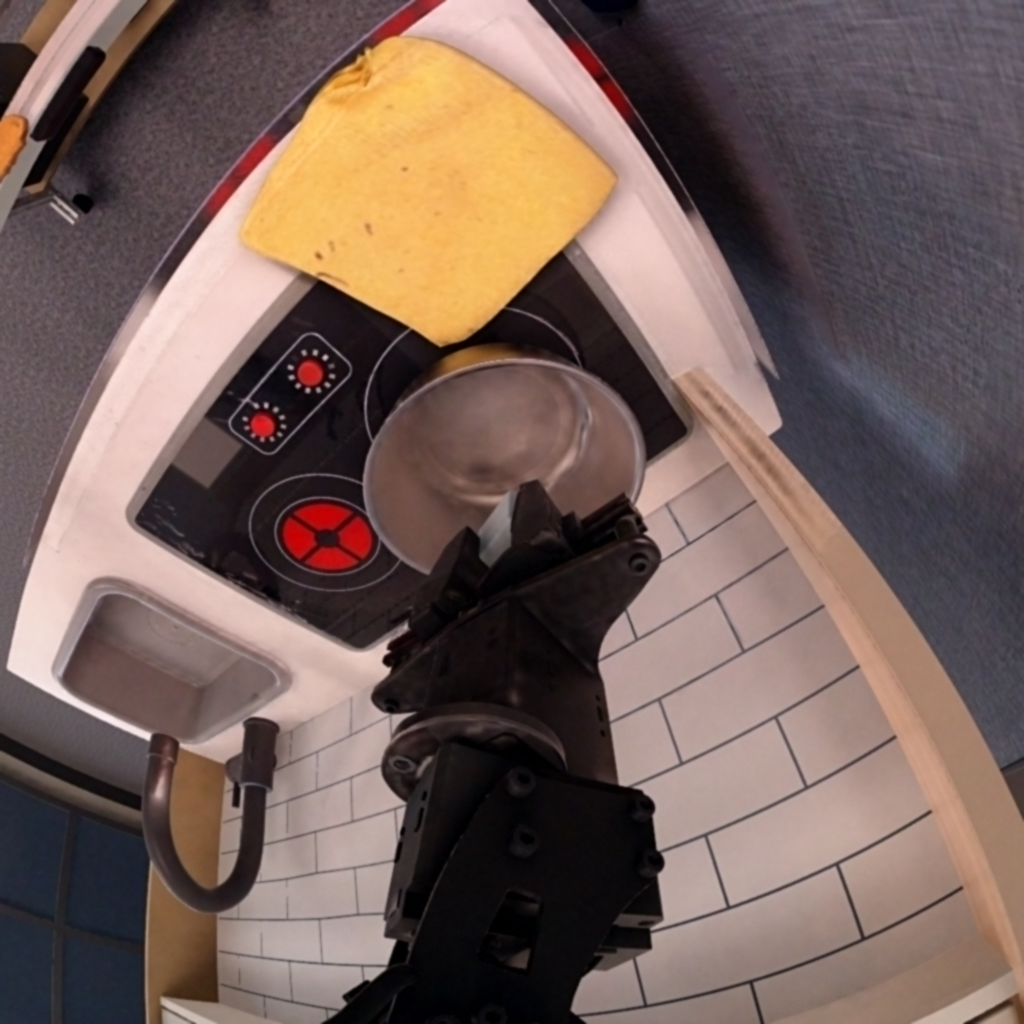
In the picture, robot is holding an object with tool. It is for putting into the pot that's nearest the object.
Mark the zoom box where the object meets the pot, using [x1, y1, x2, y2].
[170, 110, 700, 640]
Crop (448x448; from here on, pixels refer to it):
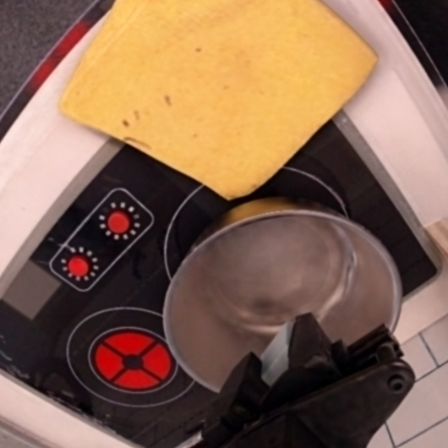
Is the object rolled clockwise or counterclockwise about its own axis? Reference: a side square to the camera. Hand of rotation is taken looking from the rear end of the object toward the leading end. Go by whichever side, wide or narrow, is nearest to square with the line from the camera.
clockwise
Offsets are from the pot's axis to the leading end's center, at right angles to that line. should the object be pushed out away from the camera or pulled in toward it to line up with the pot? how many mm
pulled in toward the camera, 9.8 mm
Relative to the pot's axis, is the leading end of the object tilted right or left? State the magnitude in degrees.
right, 7 degrees
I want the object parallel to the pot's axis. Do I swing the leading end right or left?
left
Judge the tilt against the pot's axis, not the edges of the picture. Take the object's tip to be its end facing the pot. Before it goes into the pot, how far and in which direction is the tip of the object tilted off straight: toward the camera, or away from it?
15° away from the camera
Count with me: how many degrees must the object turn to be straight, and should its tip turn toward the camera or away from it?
15 degrees, toward the camera.
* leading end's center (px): (294, 350)
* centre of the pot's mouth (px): (286, 322)
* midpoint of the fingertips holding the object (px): (284, 353)
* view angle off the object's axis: 30 degrees
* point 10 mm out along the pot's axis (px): (290, 336)
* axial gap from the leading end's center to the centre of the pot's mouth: 9.7 mm
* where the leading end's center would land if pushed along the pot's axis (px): (291, 336)
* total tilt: 16 degrees
